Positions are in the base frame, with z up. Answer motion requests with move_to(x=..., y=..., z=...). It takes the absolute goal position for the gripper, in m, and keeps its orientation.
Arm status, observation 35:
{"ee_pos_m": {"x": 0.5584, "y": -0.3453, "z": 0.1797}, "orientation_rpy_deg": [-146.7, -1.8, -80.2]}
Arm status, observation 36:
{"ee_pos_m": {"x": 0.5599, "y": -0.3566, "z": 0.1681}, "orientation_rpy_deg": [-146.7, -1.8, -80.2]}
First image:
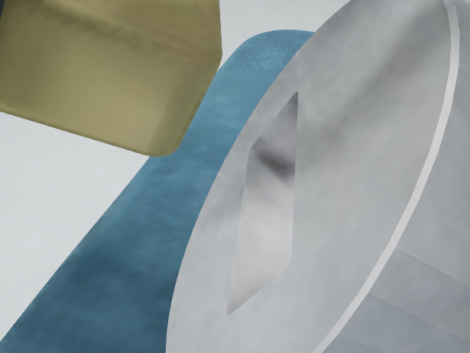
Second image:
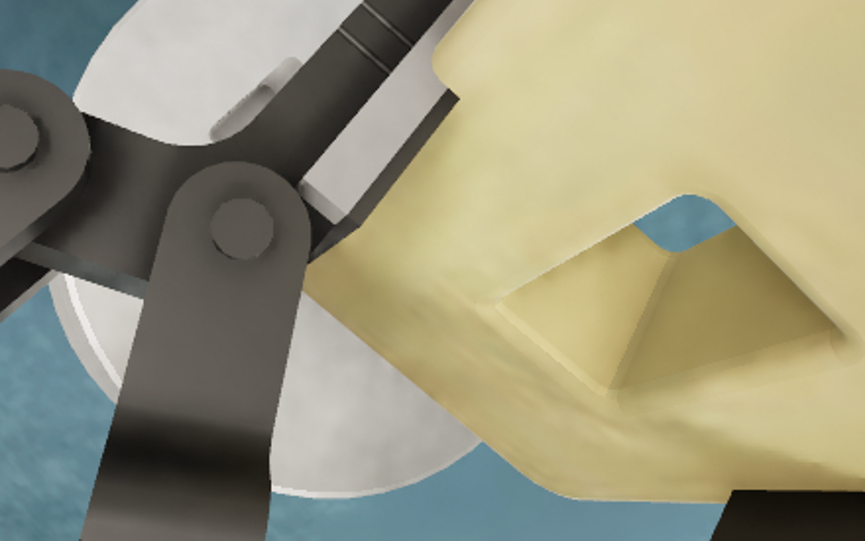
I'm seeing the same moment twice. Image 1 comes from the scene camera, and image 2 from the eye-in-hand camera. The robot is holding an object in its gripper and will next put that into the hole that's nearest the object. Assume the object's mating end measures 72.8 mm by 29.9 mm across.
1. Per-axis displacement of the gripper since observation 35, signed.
{"x": 0.0015, "y": -0.0113, "z": -0.0116}
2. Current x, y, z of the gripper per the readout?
{"x": 0.5599, "y": -0.3566, "z": 0.1681}
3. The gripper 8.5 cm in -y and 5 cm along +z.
move_to(x=0.5599, y=-0.4416, z=0.2181)
